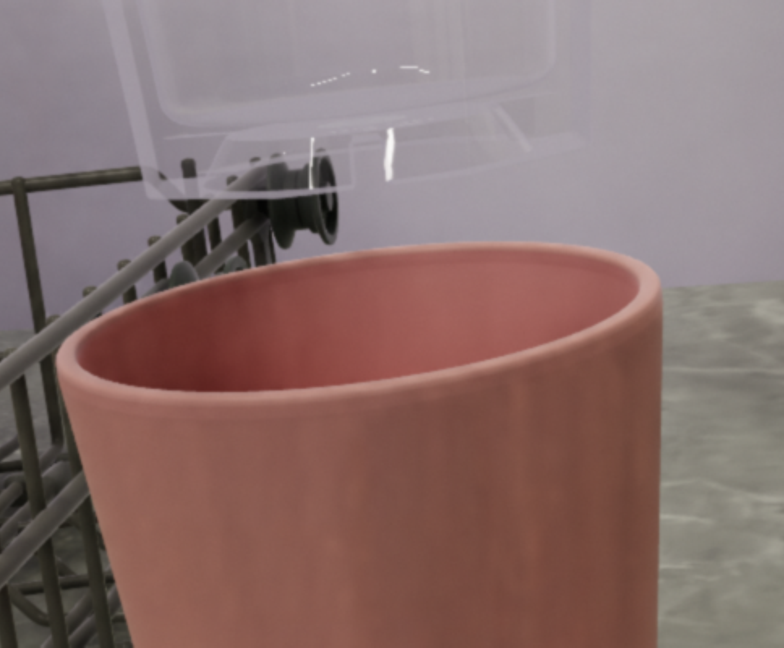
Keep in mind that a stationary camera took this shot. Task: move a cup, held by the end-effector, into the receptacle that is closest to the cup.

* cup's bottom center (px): [367, 165]
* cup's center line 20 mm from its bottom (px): [351, 24]
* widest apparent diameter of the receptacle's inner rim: 566 px
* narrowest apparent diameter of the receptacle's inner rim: 128 px
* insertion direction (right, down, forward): [0.13, 0.97, 0.23]
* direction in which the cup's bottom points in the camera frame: [0.12, 0.98, 0.16]
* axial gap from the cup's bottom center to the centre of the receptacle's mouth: 21.1 mm
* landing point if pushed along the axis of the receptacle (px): [385, 308]
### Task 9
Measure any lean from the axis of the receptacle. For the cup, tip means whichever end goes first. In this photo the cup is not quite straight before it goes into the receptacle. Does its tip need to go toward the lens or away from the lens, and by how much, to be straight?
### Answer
Away from the lens, 4°
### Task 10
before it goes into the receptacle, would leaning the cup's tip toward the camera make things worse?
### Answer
yes
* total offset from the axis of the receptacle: 4.6 mm
